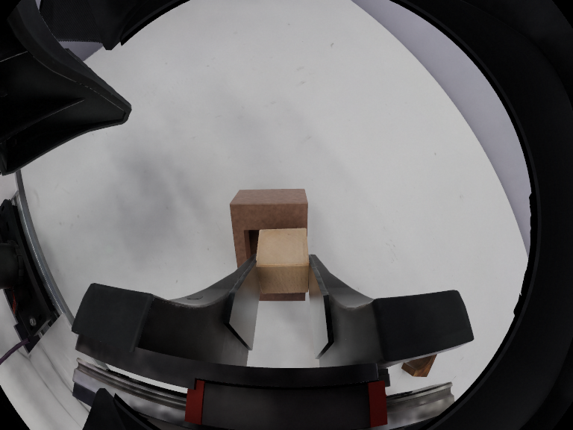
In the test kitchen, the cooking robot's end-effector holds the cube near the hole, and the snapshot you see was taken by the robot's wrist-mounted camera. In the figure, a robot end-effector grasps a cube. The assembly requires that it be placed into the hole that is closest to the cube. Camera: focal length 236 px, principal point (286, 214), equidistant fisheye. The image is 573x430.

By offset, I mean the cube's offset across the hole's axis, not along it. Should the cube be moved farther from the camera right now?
Yes
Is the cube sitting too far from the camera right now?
No
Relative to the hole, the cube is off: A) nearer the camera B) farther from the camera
A
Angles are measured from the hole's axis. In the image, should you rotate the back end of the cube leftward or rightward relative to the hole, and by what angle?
Leftward, 3°
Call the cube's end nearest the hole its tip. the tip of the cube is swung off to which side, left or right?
left
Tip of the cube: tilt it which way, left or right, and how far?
3° to the right
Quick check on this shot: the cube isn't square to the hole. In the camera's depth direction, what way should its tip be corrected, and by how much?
Away from the camera, 18°
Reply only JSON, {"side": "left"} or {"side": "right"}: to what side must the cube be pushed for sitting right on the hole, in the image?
{"side": "left"}
